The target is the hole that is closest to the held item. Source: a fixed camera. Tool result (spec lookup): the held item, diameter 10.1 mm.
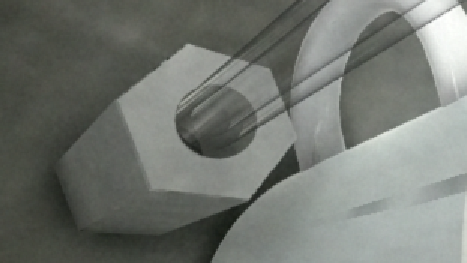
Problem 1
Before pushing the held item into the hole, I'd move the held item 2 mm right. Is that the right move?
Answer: Yes. It's already straight, so go ahead.
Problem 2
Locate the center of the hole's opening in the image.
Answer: [218, 120]
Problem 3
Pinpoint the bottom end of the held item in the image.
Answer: [211, 119]
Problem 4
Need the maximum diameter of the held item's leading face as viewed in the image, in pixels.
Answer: 68
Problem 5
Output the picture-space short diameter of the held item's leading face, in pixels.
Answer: 59
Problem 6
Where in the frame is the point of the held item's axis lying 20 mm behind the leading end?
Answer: [268, 77]
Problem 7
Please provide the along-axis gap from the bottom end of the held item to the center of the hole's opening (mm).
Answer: 2
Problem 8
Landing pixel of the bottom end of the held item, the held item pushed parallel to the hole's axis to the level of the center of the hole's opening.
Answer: [206, 122]
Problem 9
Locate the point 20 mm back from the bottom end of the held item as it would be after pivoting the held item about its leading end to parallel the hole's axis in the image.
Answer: [269, 79]
